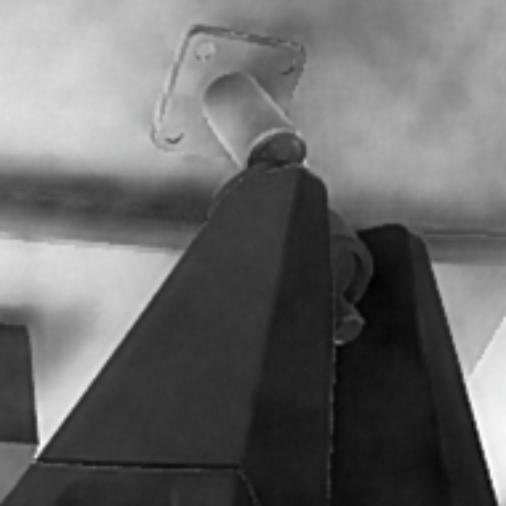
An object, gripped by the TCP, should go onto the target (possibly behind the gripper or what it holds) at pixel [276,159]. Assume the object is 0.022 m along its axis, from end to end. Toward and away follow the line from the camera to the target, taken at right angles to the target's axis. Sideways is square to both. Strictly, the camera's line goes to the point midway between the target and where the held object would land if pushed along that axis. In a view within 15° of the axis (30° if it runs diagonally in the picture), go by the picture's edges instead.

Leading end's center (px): (263, 210)
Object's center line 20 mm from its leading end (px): (338, 317)
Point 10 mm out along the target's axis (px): (312, 205)
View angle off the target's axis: 41°
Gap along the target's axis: 3.1 mm
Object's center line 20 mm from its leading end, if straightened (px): (338, 317)
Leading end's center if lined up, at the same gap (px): (287, 173)
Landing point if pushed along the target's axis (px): (253, 196)

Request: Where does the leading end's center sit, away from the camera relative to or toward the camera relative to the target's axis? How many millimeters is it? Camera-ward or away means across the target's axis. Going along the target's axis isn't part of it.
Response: Away, 2.5 mm

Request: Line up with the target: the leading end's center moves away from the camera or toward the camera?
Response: Toward

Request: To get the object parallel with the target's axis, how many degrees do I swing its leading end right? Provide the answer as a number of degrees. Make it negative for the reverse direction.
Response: 0

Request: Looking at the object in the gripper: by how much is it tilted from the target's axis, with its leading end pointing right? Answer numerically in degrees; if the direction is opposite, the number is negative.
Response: 0

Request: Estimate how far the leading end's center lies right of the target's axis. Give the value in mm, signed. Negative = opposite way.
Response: -4.9

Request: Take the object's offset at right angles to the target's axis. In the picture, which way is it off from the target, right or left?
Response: left
